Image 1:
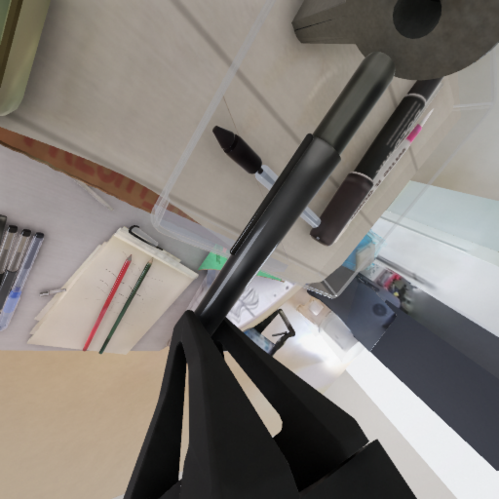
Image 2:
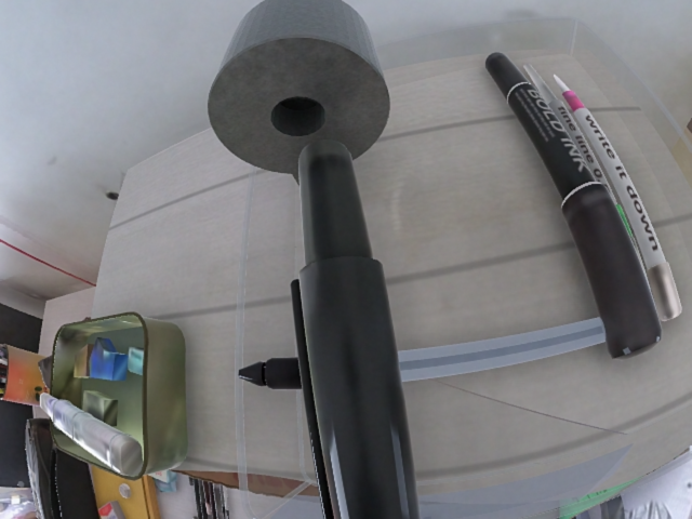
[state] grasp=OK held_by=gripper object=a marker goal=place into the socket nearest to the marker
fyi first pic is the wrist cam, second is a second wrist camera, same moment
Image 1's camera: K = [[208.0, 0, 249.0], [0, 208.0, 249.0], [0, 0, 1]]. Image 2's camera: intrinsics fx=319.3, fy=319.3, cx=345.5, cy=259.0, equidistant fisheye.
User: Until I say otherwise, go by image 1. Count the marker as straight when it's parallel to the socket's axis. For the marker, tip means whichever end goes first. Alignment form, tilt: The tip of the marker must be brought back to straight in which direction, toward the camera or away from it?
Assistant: The tip must be brought back 5° away from the camera.
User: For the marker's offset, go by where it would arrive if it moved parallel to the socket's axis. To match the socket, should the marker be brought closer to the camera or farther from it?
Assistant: Closer
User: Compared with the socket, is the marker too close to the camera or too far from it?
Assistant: Too far
